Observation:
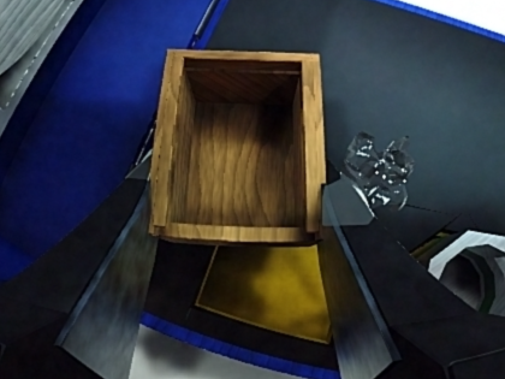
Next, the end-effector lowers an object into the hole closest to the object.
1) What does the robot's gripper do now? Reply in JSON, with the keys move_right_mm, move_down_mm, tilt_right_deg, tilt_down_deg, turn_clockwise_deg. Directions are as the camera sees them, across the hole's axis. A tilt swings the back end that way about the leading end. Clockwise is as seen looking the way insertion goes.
{"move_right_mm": 15.8, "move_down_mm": 29.1, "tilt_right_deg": 0, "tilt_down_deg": 0, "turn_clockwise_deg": 17}
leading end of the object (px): (241, 169)
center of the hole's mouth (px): (286, 254)
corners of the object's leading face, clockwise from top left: (183, 96), (306, 100), (310, 246), (170, 242)
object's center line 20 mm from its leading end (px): (240, 152)
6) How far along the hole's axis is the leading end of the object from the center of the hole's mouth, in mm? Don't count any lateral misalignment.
Can't tell exactly from nearly end-on: about 4 to 19 mm. A look from the side would help.
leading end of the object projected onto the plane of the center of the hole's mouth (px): (242, 174)
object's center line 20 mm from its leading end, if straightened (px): (240, 152)
